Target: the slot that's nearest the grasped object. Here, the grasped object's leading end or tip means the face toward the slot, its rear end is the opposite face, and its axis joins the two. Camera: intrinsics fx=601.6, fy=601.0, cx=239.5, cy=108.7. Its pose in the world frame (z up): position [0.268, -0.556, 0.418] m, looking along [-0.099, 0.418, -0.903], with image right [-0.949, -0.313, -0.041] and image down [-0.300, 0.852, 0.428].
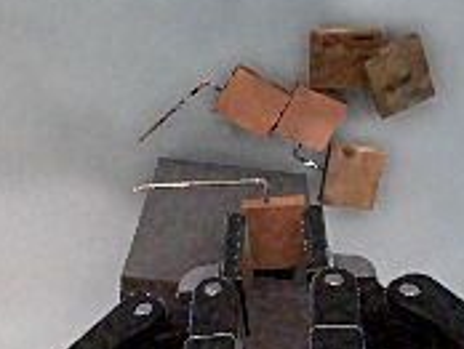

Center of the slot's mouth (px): x=261, y=268
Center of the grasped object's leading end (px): x=280, y=263
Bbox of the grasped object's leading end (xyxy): [249, 256, 311, 270]
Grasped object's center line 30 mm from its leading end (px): x=271, y=187
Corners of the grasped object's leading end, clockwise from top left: x=250, y=260, x=310, y=256, x=311, y=266, x=249, y=270
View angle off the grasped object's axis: 53°
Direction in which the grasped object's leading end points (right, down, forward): [0.12, 0.92, 0.38]
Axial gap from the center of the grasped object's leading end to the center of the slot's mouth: 4.8 mm
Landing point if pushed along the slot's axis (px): x=278, y=273
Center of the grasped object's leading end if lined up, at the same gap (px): x=263, y=257
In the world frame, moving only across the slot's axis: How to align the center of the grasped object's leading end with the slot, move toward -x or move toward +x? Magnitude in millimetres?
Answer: +x, 5.8 mm
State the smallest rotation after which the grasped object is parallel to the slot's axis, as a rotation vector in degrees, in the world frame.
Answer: [-2, -1, -14]
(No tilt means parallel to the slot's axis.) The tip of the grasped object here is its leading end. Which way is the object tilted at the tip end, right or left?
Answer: Right
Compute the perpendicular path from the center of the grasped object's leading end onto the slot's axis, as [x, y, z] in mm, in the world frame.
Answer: [5.8, 1.2, -1.9]
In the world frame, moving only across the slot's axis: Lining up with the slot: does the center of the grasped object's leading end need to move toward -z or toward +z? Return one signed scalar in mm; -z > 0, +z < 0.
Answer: 1.9
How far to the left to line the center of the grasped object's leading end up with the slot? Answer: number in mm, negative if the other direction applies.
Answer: 6.1
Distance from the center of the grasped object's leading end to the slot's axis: 6.2 mm
